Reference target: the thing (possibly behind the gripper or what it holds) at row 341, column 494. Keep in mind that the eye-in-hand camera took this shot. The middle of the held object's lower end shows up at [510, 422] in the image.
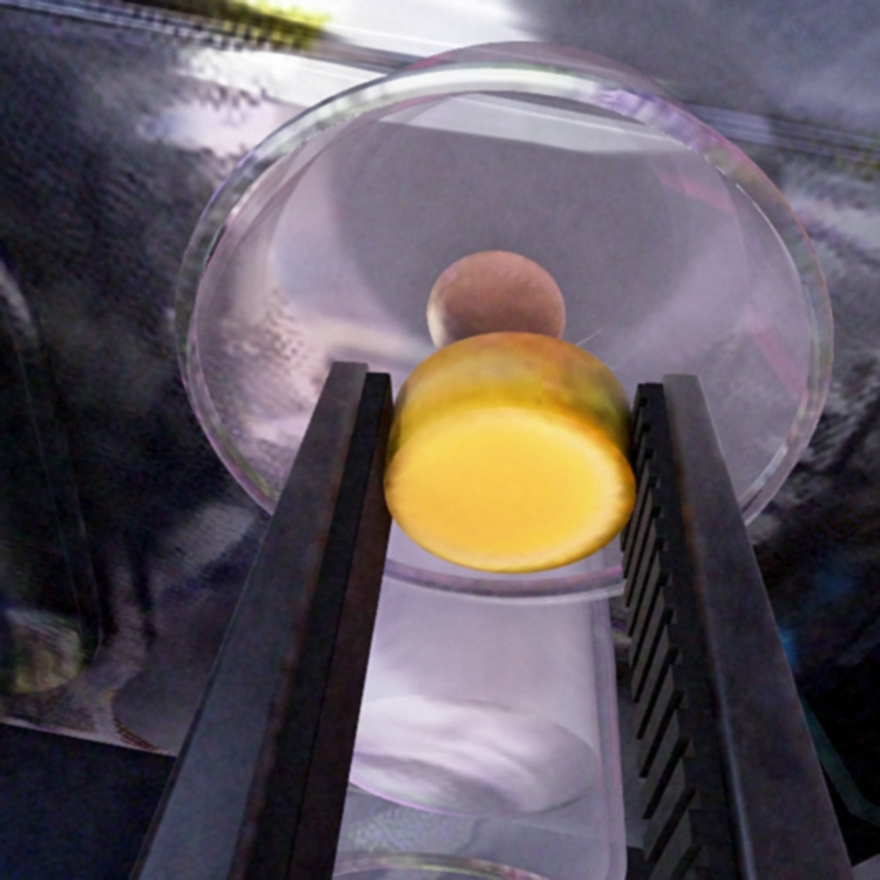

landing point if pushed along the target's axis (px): [519, 305]

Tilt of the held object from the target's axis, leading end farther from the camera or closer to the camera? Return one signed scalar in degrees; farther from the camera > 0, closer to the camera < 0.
-2

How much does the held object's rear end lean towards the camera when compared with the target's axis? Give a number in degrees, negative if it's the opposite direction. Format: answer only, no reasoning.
-2
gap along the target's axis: 29 mm

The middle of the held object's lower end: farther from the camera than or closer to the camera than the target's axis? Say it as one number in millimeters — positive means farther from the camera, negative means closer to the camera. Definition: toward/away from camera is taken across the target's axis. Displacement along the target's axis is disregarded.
-8
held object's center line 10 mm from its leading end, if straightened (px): [506, 473]
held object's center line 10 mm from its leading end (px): [506, 474]
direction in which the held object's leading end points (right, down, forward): [0.11, -0.69, 0.72]
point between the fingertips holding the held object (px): [509, 435]
